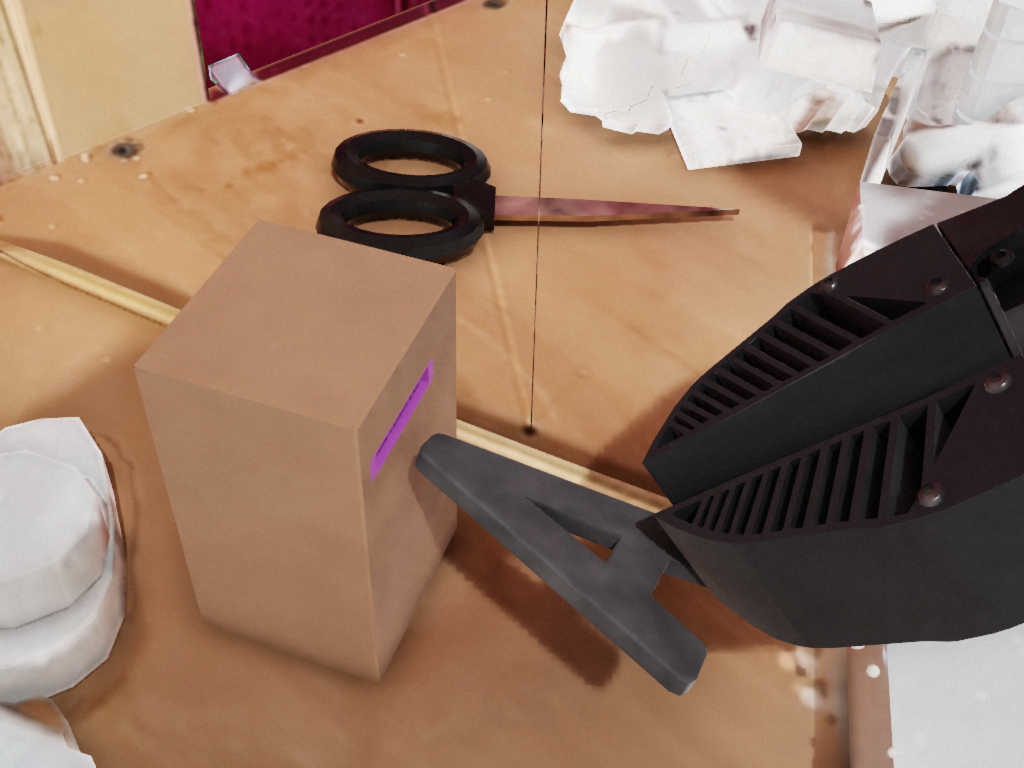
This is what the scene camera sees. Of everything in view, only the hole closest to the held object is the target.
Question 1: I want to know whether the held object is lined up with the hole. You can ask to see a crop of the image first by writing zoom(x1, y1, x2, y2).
zoom(360, 198, 930, 768)
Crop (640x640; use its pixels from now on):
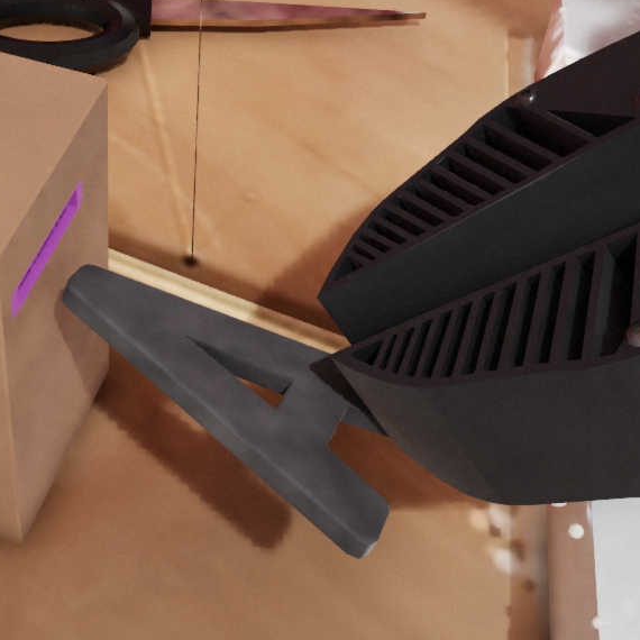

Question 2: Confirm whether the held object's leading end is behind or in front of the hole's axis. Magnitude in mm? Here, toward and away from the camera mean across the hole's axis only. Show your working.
Leading end at [71, 280], hole at [48, 247]
Gap along the axis ≈ 4.3 mm
Pushed straight in, it lands at [46, 272]
Its miss has a component of 4.9 px away from the viewer
Scale that way ≈ 1.9 px/mm
Offset = 4.9 / 1.9 = 2.6 mm
So: 2.6 mm behind

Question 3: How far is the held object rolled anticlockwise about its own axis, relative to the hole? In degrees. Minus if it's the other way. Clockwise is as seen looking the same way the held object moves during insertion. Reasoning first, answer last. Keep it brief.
Across its leading end, its midline runs from [67, 289] to [75, 270]
Matched to the hole, that would run from [69, 287] to [73, 272]
So it's rolled about 15° clockwise
So: -15

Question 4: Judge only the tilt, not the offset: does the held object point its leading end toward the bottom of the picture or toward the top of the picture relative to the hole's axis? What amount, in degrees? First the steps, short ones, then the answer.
Leading end at [71, 280]
50 mm back along its center line: [354, 445]
If it were straight, that would be at [385, 370]
The difference has a component of 81.4 px toward the bottom of the picture
At about 6.77 px/mm, that's 81.4 / 6.77 = 12.0 mm
Its tail end leans asin(12.0 / 50) = 14° that way, so its leading end points toward the top of the picture
So: 14 deg up

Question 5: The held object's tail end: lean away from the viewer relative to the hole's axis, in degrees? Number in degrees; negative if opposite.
+4

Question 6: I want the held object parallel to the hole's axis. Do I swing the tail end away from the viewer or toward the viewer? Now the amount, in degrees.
4 deg toward

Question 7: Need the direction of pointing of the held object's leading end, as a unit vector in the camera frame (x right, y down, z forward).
[-0.86, -0.49, 0.17]

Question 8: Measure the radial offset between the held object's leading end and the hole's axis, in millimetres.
4.7
